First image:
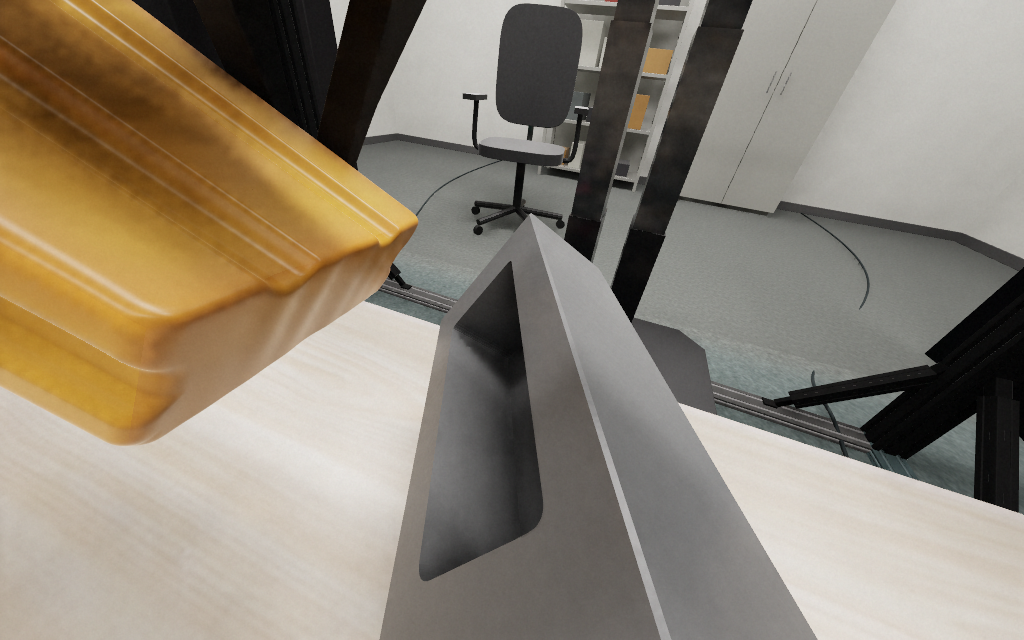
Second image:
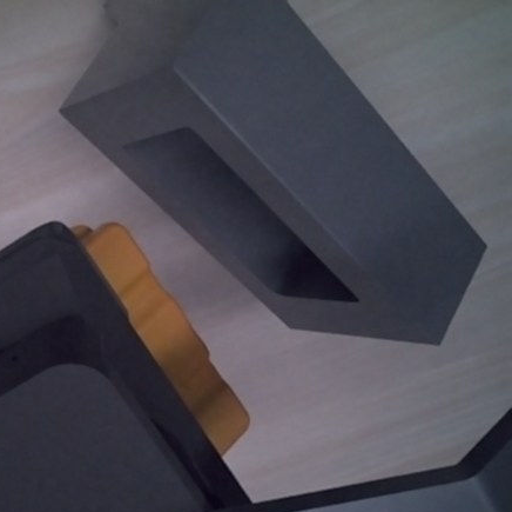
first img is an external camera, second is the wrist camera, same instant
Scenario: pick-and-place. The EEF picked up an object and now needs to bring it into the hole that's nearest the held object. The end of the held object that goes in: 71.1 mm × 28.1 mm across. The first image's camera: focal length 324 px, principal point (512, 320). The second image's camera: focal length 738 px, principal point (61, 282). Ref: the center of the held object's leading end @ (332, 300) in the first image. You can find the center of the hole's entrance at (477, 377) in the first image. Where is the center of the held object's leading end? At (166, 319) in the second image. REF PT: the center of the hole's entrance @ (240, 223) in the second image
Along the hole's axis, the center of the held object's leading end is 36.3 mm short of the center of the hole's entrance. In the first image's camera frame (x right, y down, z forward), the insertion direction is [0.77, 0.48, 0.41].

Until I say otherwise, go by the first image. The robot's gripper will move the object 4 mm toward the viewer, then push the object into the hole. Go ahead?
No. Tilt the object's back end 8° toward the bottom of the picture and 14° toward the viewer, pivoting on its leading end. Then make that move, and slide it straight in.

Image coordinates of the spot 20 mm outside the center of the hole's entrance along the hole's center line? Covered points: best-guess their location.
(403, 341)

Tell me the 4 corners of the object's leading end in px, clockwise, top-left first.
(165, 330), (425, 221), (384, 291), (138, 467)

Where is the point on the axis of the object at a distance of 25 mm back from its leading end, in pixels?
(222, 226)

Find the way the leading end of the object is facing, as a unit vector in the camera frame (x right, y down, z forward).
[0.80, 0.58, 0.16]

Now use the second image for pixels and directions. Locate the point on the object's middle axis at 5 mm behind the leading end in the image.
(153, 331)

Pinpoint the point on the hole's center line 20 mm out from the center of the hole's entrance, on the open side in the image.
(207, 280)

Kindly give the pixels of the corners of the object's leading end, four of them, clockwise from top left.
(76, 221), (124, 218), (257, 420), (198, 400)

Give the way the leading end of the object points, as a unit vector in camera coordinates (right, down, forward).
[0.73, -0.62, 0.29]

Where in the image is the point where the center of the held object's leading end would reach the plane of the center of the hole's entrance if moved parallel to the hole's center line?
(228, 216)

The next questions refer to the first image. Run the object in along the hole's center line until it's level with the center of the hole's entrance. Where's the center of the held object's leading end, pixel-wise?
(473, 371)
